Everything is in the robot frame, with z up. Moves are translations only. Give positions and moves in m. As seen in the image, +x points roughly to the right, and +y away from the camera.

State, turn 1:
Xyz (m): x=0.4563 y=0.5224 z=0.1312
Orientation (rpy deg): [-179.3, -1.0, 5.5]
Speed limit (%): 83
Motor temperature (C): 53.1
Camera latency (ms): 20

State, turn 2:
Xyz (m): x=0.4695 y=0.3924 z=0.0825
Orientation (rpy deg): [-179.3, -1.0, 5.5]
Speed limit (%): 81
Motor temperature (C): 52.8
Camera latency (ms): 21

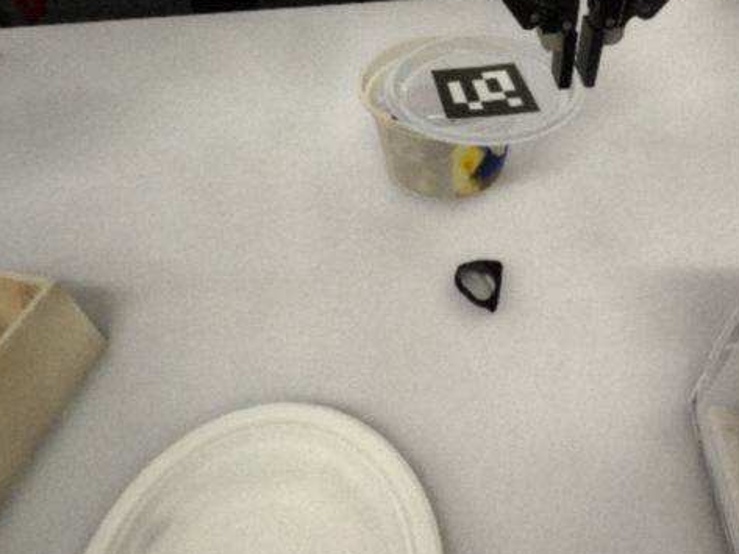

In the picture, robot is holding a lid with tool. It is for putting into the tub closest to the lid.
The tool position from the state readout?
x=0.4695 y=0.3924 z=0.0825
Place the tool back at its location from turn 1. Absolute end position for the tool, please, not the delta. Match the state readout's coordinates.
x=0.4563 y=0.5224 z=0.1312
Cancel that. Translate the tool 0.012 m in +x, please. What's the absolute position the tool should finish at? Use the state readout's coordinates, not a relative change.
x=0.4815 y=0.3924 z=0.0825
